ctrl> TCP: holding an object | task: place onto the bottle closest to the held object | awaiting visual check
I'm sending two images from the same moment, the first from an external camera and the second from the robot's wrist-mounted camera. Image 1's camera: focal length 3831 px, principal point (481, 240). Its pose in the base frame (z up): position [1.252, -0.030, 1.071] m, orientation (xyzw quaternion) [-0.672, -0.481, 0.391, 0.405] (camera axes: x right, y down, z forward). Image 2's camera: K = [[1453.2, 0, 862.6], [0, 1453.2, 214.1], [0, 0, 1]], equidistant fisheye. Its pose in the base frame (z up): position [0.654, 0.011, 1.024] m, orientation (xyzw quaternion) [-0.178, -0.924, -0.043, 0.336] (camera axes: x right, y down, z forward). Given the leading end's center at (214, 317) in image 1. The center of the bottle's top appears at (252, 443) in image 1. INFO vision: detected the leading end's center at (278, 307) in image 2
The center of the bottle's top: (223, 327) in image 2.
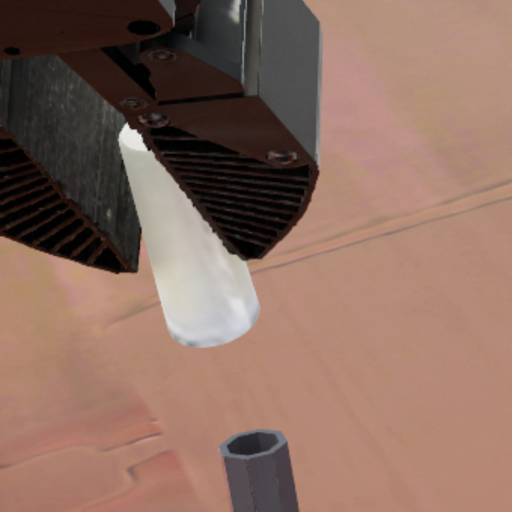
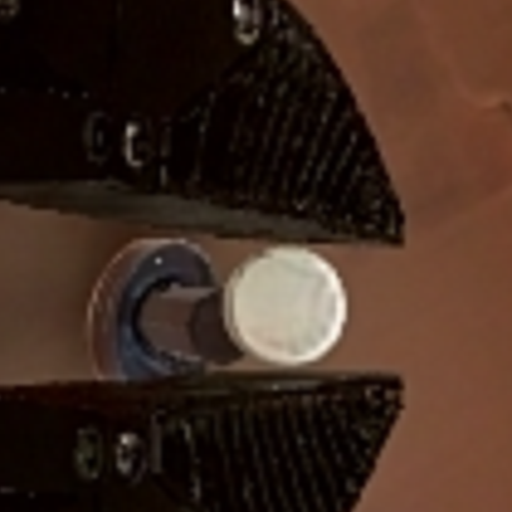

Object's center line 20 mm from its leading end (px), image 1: (188, 232)
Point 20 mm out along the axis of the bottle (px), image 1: (235, 346)
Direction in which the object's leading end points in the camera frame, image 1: [0.19, 0.79, 0.58]
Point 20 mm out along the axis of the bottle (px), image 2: (254, 331)
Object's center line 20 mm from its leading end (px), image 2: (281, 307)
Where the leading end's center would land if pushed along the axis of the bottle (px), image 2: (237, 304)
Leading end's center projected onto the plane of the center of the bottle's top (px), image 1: (235, 439)
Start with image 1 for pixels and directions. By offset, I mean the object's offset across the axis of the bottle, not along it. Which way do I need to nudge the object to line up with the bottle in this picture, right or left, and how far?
Right, 3.0 mm
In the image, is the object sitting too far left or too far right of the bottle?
Left
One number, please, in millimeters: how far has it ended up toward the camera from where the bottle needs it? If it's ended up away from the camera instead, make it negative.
-3.5 mm
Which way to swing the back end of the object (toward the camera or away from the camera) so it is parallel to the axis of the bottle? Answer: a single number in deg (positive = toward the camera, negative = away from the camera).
-14.1
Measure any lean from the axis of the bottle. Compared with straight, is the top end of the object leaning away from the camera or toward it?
Toward
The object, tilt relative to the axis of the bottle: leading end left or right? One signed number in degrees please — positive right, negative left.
5.1
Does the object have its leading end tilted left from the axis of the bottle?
No
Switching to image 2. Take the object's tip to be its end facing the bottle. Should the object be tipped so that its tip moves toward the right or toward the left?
Its tip should move toward the left.
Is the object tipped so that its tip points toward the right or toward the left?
Its tip points toward the right.
